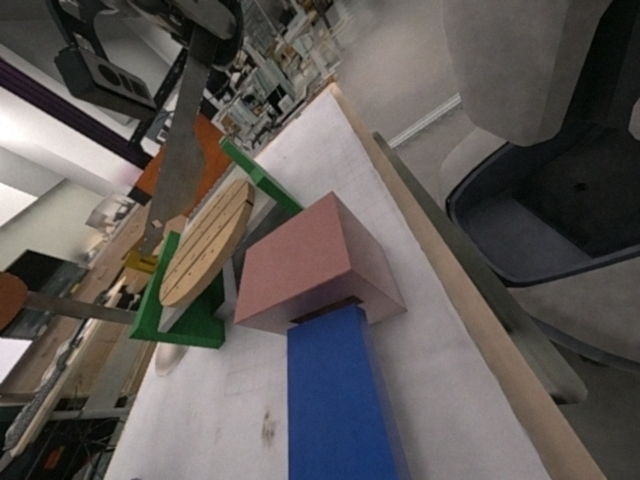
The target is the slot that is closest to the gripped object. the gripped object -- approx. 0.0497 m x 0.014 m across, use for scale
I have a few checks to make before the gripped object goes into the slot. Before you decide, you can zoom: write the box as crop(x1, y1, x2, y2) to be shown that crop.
crop(210, 240, 450, 480)
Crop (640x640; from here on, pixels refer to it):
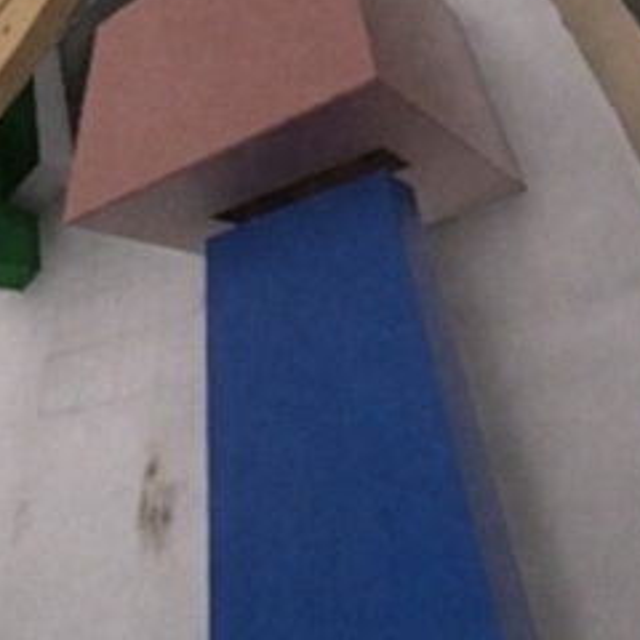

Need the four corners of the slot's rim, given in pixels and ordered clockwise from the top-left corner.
(207, 217), (382, 146), (414, 165), (246, 228)

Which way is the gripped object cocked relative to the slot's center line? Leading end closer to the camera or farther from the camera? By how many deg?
0.5° farther

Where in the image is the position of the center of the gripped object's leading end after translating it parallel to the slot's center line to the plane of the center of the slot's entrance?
(302, 194)

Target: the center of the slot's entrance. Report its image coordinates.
(306, 192)

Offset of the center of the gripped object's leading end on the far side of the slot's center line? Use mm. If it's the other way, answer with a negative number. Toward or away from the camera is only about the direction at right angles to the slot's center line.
0.8

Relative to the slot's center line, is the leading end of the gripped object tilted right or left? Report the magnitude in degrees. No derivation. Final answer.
1.1° left

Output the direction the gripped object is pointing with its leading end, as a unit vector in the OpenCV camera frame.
[-0.12, -0.74, 0.66]

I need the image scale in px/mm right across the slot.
4.2

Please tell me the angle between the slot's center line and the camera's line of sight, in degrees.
69.5

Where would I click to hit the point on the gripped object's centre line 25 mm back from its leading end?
(321, 338)

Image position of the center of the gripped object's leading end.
(304, 212)

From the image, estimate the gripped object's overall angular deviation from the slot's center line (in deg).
1.2
